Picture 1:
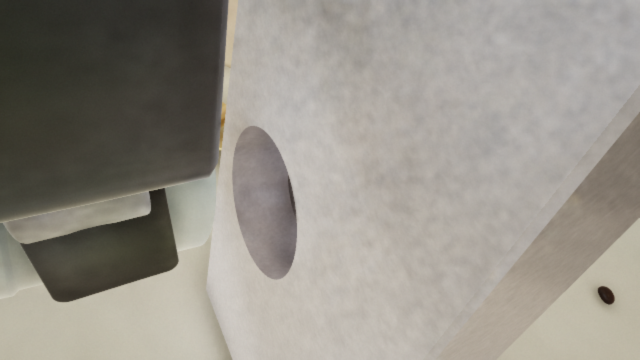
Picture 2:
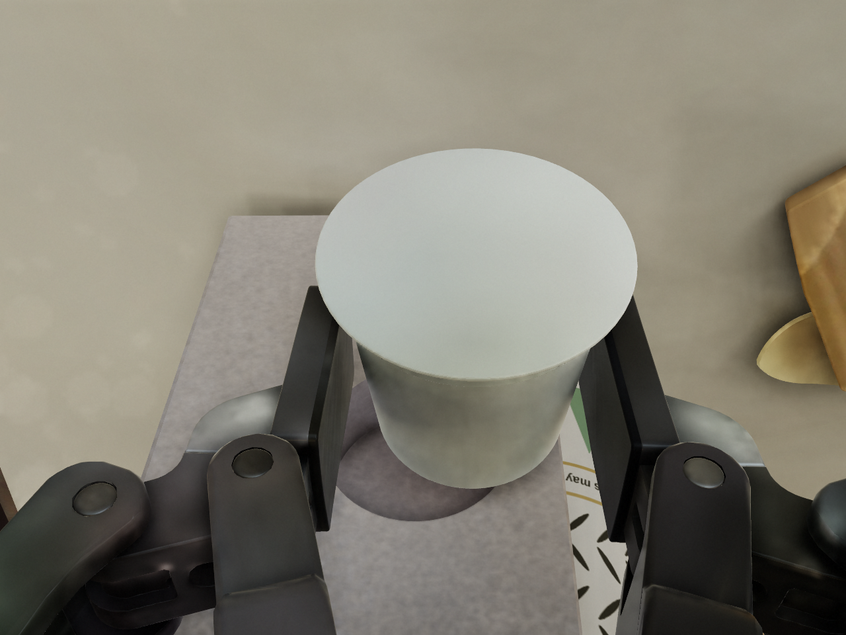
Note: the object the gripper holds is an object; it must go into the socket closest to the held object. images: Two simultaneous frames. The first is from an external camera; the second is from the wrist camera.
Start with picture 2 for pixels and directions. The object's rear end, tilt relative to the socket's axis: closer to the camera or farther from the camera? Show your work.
Leading end at (469, 405)
30 mm back along its center line: (472, 308)
If it were straight, that would be at (472, 297)
The difference has a component of 10.5 px closer to the camera
At about 4.02 px/mm, that's 10.5 / 4.02 = 2.6 mm
Its rear end leans asin(2.6 / 30) = 5° that way, so its leading end points farther from the camera
=> Closer

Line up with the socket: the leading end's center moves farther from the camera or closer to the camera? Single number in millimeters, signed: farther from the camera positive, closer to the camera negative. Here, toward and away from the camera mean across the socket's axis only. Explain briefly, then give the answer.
Picture 2: leading end at (469, 405), socket at (417, 436)
Picture 1: leading end at (191, 175), socket at (259, 203)
Let g be the gap along the axis, d the offset away from picture 2's camera, and s the offset to the right in picture 2
s ≈ 11.2 mm
In picture 2 it looks 5.6 mm out along the axis: 0.59 g + 0.8 d - 0.04 s = 5.6
In picture 1 it looks 16.1 mm out along the axis: 0.93 g + 0.26 d + 0.27 s = 16.1
Solving: g = 15.0 mm, d = -3.5 mm
=> 3.5

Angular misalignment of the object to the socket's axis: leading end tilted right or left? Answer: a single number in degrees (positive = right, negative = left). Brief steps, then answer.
Leading end at (469, 405)
30 mm back along its center line: (472, 308)
If it were straight, that would be at (472, 297)
The difference has a component of 0.2 px right
At about 5.78 px/mm, that's 0.2 / 5.78 = 0.0 mm
Its rear end leans asin(0.0 / 30) = 0° that way
=> 0

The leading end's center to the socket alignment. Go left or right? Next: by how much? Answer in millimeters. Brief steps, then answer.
Leading end at (469, 405), socket at (417, 436)
Gap along the axis ≈ 15.2 mm
Pushed straight in, it lands at (468, 449)
Its miss has a component of 51.4 px right
Scale that way ≈ 4.6 px/mm
Offset = 51.4 / 4.6 = 11.2 mm
=> Left, 11.2 mm
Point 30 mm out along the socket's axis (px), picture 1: (140, 225)
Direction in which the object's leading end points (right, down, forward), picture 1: [0.82, -0.07, 0.56]
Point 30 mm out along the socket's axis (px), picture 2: (411, 343)
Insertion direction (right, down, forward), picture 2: [0.03, 0.71, 0.71]
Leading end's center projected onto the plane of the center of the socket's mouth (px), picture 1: (246, 168)

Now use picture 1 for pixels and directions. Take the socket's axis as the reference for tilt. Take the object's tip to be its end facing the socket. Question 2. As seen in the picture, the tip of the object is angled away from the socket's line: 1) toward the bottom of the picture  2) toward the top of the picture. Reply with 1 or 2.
1
